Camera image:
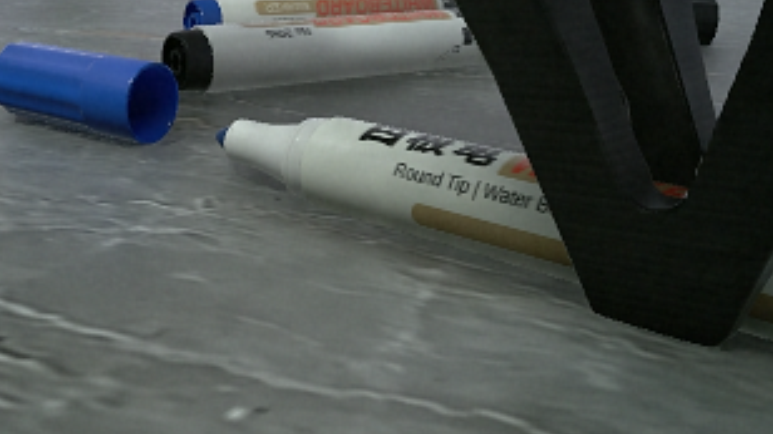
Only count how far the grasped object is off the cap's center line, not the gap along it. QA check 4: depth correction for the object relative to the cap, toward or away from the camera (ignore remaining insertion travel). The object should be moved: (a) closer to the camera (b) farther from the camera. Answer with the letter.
b

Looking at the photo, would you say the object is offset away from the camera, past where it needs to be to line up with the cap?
No

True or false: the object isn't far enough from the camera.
True

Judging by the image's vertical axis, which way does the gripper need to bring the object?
Up

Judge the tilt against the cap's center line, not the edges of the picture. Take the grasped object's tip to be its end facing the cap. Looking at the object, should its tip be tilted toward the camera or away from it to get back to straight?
toward

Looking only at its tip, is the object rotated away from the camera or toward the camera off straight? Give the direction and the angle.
Away from the camera, 8°

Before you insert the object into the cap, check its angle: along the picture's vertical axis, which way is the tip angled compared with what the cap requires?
Up

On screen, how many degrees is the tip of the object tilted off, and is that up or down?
2°, up

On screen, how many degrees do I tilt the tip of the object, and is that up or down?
2°, down
